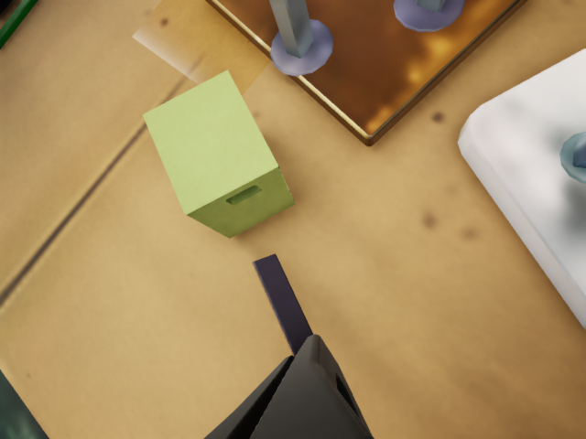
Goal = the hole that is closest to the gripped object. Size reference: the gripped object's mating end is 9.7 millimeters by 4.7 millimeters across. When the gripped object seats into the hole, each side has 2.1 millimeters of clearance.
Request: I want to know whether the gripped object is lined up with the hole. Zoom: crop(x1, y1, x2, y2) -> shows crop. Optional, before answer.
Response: crop(120, 160, 340, 380)
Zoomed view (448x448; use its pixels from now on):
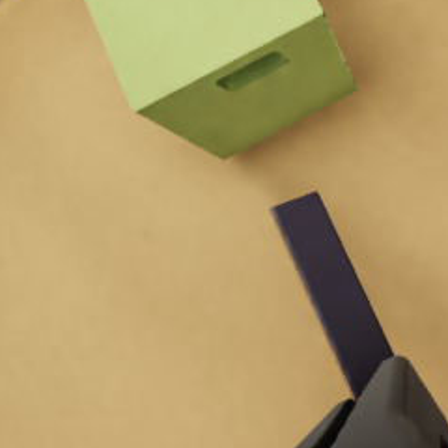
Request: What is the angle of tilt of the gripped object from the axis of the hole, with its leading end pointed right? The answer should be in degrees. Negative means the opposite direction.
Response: +1
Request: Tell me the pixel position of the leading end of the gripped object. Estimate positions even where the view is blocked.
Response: (292, 199)
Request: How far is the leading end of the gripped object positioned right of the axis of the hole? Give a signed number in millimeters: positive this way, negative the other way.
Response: -3.5
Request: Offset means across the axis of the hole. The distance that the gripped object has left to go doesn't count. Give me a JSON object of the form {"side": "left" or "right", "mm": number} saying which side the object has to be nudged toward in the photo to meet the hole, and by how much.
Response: {"side": "right", "mm": 3.5}
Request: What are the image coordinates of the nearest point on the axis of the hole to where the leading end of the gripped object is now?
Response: (311, 193)
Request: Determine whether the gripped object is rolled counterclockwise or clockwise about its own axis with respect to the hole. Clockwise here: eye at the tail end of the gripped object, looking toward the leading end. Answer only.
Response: clockwise
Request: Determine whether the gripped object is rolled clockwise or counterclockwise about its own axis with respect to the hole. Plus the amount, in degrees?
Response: clockwise, 26°
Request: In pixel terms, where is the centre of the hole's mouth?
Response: (252, 72)
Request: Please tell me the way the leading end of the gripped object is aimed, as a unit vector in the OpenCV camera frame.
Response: [-0.43, -0.86, 0.28]
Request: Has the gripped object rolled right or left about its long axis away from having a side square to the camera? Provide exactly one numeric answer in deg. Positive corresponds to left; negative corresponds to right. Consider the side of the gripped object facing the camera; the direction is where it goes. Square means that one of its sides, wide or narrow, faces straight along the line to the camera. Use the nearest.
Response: -18
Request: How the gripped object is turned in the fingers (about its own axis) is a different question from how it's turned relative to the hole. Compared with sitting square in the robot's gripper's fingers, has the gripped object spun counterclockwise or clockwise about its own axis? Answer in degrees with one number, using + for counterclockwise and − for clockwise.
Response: -36
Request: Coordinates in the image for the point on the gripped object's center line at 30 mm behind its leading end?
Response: (365, 361)
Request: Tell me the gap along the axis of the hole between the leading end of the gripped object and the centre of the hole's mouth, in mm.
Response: 26.2 mm
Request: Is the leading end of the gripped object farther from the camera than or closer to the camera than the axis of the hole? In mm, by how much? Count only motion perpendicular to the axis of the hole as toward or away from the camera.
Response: closer, 2.8 mm
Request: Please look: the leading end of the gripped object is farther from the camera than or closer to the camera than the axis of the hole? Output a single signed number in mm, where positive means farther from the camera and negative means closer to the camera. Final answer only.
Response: -2.8
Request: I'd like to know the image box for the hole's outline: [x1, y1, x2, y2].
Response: [215, 51, 288, 91]
